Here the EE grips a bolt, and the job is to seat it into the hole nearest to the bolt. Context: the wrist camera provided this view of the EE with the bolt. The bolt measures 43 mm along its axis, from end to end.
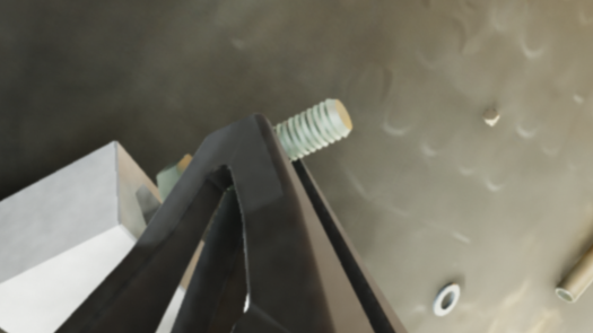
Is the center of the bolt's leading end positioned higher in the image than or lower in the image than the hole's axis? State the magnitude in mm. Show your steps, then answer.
Leading end at (176, 196), hole at (155, 215)
Gap along the axis ≈ 6.6 mm
Pushed straight in, it lands at (151, 208)
Its miss has a component of 8.1 px up in the image
Scale that way ≈ 4.32 px/mm
Offset = 8.1 / 4.32 = 1.9 mm
Final answer: Higher, 1.9 mm
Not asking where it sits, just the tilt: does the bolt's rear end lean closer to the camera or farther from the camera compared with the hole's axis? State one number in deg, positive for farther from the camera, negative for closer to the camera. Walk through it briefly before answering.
If it were straight, the bolt would be seen about 74° from end-on
It's seen about 59° from end-on
Its rear end leans 74 - 59 = 15° closer to the camera, so its leading end points farther from the camera
Final answer: -15
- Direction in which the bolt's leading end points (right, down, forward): [-0.79, 0.40, 0.47]
